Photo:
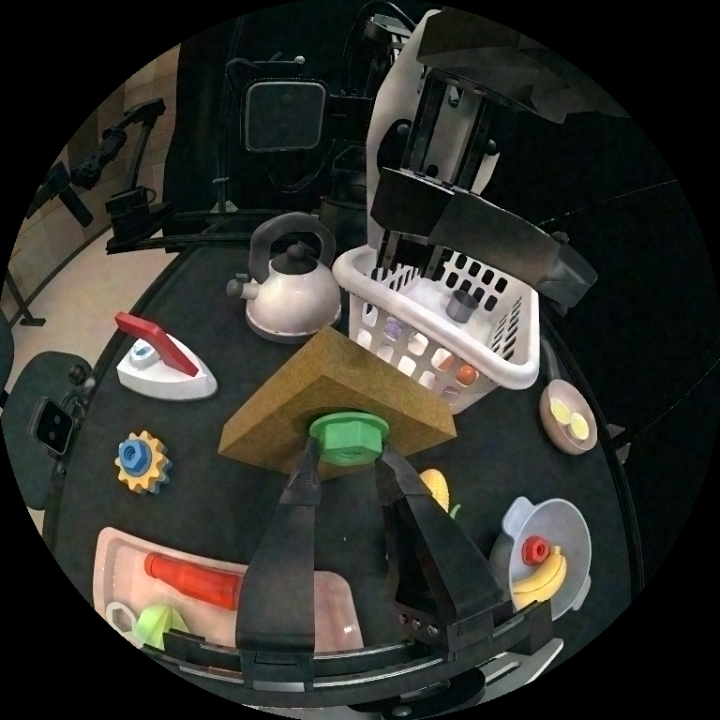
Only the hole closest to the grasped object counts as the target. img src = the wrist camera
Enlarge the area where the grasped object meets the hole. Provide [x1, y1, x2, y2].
[260, 360, 440, 540]
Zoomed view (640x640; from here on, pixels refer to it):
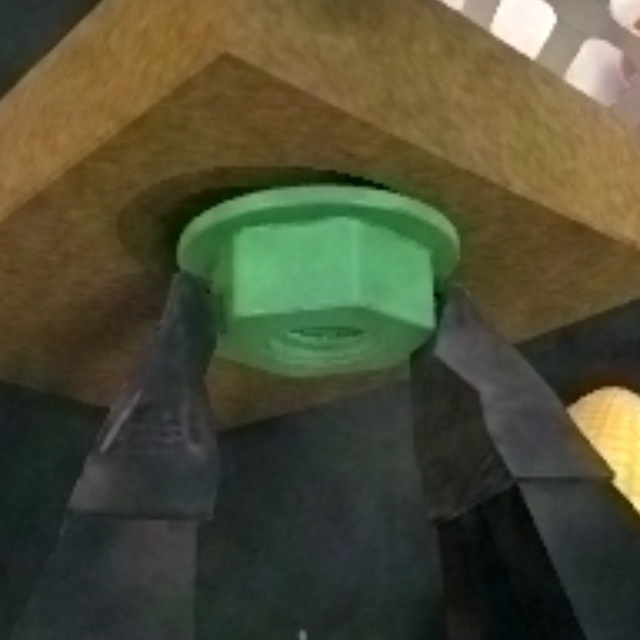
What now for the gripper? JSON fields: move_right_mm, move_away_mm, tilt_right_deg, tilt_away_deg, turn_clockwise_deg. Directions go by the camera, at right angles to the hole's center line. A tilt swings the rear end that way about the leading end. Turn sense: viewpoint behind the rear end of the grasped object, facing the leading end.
{"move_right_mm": -5.4, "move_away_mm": -0.6, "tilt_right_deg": -1, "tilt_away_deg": 1, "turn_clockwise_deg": 0}
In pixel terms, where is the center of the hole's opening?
(274, 242)
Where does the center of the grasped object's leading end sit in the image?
(318, 250)
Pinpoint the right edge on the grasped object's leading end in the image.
(456, 247)
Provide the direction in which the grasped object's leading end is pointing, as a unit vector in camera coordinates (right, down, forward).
[-0.05, -0.75, 0.66]
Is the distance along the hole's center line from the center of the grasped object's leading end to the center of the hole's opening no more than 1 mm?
yes
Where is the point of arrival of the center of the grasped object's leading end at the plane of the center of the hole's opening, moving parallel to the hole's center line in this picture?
(318, 245)
